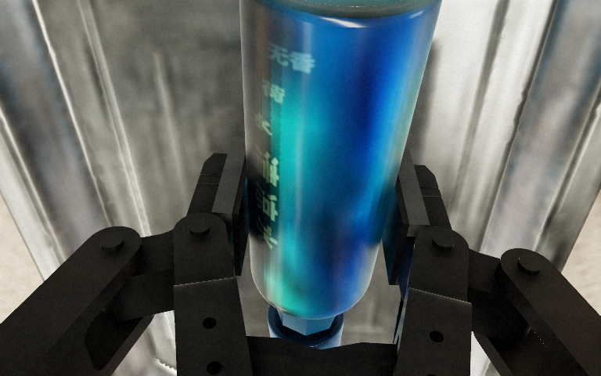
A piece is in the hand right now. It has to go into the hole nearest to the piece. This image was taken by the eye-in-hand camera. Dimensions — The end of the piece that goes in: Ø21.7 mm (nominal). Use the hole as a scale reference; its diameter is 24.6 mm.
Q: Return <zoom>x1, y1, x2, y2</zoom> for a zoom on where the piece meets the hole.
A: <zoom>180, 90, 450, 360</zoom>
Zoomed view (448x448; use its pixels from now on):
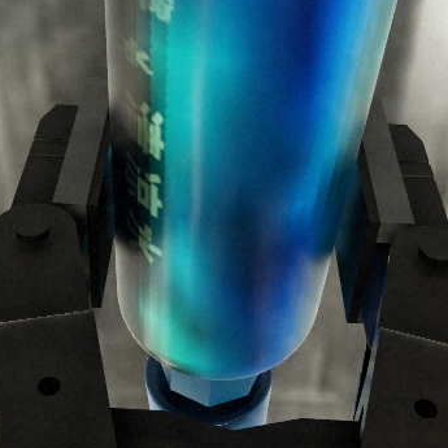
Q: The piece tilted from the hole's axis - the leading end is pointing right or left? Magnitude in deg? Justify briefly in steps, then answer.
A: Leading end at (211, 358)
50 mm back along its center line: (226, 209)
If it were straight, that would be at (210, 185)
The difference has a component of 15.5 px right
At about 5.55 px/mm, that's 15.5 / 5.55 = 2.8 mm
Its rear end leans asin(2.8 / 50) = 3° that way, so its leading end points left
Answer: left, 3°
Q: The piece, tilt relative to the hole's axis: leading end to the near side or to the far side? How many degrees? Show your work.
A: Leading end at (211, 358)
50 mm back along its center line: (226, 209)
If it were straight, that would be at (210, 185)
The difference has a component of 22.0 px to the near side
At about 3.66 px/mm, that's 22.0 / 3.66 = 6.0 mm
Its rear end leans asin(6.0 / 50) = 7° that way, so its leading end points to the far side
Answer: far side, 7°
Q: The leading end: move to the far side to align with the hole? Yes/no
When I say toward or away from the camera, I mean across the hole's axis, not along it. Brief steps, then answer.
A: Leading end at (211, 358), hole at (208, 369)
Gap along the axis ≈ 6.3 mm
Pushed straight in, it lands at (211, 375)
Its miss has a component of 6.2 px to the near side
Scale that way ≈ 3.65 px/mm
Offset = 6.2 / 3.65 = 1.7 mm
Answer: yes
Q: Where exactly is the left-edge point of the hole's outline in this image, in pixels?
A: (153, 369)
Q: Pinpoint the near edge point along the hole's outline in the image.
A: (208, 417)
